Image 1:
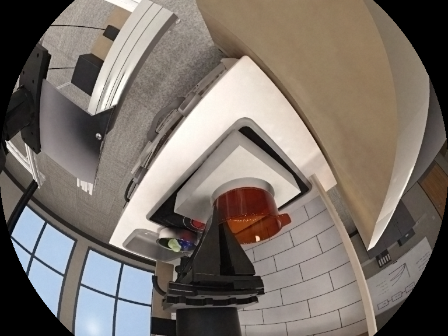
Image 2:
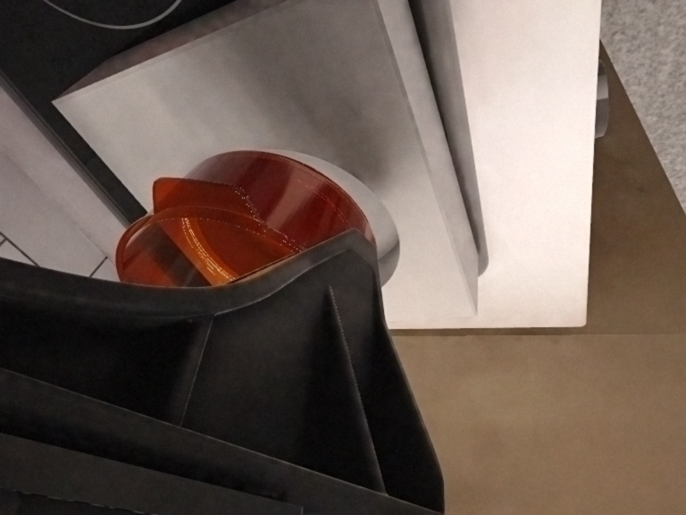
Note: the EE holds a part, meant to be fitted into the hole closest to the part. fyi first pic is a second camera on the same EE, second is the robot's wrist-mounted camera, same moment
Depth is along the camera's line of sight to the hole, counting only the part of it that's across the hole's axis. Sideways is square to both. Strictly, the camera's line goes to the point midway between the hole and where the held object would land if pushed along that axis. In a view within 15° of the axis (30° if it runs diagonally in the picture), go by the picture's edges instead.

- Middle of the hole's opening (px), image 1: [243, 200]
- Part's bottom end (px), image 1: [243, 205]
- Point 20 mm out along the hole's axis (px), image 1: [245, 213]
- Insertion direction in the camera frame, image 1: [-0.06, -0.64, 0.76]
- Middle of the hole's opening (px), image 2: [295, 239]
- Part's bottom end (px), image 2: [277, 237]
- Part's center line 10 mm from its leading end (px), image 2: [268, 255]
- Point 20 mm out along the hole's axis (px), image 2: [280, 277]
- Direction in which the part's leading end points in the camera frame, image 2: [0.24, -0.69, 0.69]
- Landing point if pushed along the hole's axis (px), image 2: [280, 233]
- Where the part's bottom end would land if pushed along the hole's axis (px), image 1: [243, 203]

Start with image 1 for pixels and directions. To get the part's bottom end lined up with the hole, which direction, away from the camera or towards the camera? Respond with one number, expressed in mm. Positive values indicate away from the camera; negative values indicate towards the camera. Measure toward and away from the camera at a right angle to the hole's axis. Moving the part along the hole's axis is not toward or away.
-7

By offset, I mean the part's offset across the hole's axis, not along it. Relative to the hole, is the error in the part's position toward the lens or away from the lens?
Away from the lens

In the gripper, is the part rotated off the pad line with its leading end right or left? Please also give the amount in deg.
1 deg left

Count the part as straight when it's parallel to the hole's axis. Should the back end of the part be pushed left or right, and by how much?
Right, 2°

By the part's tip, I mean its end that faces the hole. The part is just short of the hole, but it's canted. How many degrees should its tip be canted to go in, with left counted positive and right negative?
+2°

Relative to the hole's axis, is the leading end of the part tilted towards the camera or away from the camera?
Towards
